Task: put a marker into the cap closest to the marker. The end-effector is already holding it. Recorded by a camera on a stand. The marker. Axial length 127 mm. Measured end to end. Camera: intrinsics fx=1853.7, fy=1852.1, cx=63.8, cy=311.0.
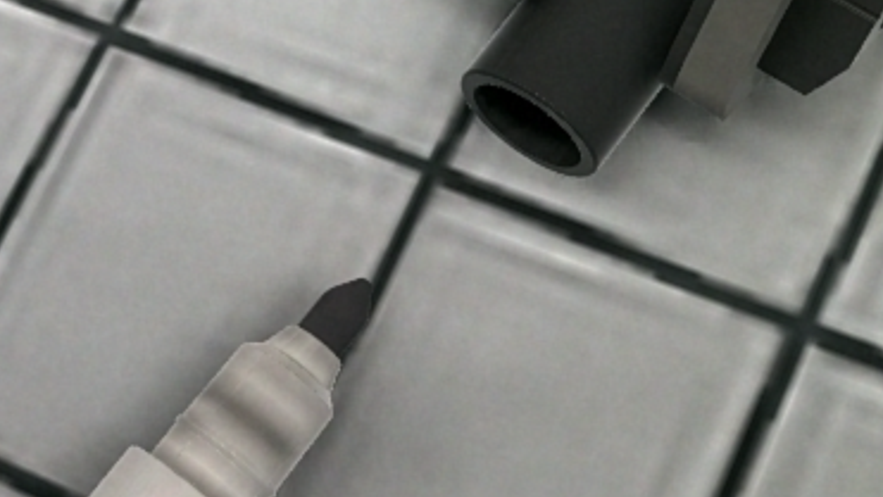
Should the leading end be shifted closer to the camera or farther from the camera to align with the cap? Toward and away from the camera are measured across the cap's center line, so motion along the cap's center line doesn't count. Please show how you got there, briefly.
Leading end at [367, 281], cap at [526, 126]
Gap along the axis ≈ 21.9 mm
Pushed straight in, it lands at [506, 104]
Its miss has a component of 5.8 px closer to the camera
Scale that way ≈ 3.61 px/mm
Offset = 5.8 / 3.61 = 1.6 mm
So: Farther

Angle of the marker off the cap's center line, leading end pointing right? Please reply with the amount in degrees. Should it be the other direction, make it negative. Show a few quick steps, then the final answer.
Leading end at [367, 281]
20 mm back along its center line: [234, 445]
If it were straight, that would be at [236, 447]
The difference has a component of 2.7 px left
At about 10.86 px/mm, that's 2.7 / 10.86 = 0.2 mm
Its tail end leans asin(0.2 / 20) = 1° that way, so its leading end points right
So: 1

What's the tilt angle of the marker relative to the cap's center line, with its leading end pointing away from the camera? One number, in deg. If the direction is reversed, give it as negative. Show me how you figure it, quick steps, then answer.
If it were straight, the marker would be seen about 77° from end-on
It's seen about 77° from end-on
Its tail end leans 77 - 77 = 0°
So: 0

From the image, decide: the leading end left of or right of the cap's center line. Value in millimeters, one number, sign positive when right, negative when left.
-2.8
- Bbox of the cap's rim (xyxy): [474, 84, 580, 167]
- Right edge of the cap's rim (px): [578, 164]
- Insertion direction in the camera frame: [0.62, -0.77, 0.11]
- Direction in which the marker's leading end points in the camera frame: [0.63, -0.76, 0.12]
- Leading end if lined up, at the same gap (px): [388, 302]
